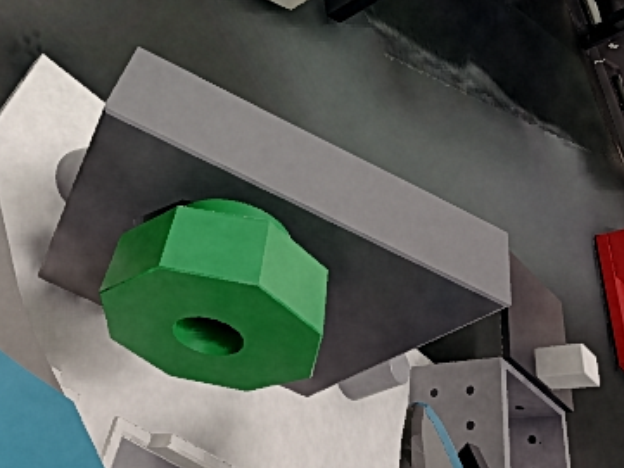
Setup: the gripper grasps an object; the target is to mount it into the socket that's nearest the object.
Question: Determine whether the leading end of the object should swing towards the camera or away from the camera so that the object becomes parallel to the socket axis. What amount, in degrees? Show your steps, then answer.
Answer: Leading end at (229, 240)
20 mm back along its center line: (211, 322)
If it were straight, that would be at (203, 324)
The difference has a component of 3.6 px towards the camera
At about 2.08 px/mm, that's 3.6 / 2.08 = 1.7 mm
Its tail end leans asin(1.7 / 20) = 5° that way, so its leading end points away from the camera
So: towards, 5 deg
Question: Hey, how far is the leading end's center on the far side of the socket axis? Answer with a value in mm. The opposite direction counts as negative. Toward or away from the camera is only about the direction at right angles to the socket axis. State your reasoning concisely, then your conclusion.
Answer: Leading end at (229, 240), socket at (224, 262)
Gap along the axis ≈ 4.4 mm
Pushed straight in, it lands at (235, 224)
Its miss has a component of 39.7 px towards the camera
Scale that way ≈ 2.17 px/mm
Offset = 39.7 / 2.17 = 18.3 mm
So: -18.3
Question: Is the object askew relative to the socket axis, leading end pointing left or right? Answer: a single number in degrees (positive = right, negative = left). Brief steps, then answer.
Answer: Leading end at (229, 240)
20 mm back along its center line: (211, 322)
If it were straight, that would be at (203, 324)
The difference has a component of 6.7 px right
At about 5.07 px/mm, that's 6.7 / 5.07 = 1.3 mm
Its tail end leans asin(1.3 / 20) = 4° that way, so its leading end points left
So: -4
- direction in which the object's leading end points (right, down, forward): [0.19, -0.66, 0.73]
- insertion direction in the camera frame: [0.27, -0.70, 0.66]
